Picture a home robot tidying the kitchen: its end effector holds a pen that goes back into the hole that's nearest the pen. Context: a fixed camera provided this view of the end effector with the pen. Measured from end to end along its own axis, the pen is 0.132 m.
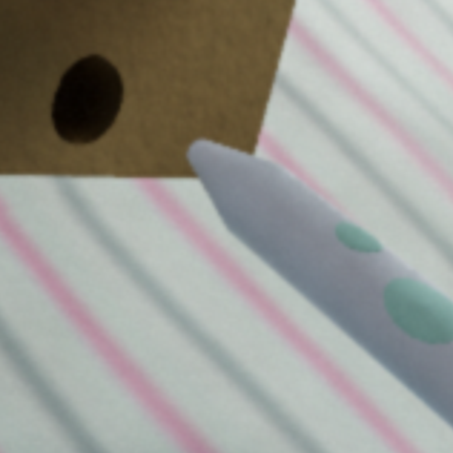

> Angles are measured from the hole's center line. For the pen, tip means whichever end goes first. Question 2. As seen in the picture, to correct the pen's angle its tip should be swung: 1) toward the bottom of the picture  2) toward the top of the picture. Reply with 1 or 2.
1

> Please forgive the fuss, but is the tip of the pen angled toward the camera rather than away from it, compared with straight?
No

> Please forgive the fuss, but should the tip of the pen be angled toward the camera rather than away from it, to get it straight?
Yes
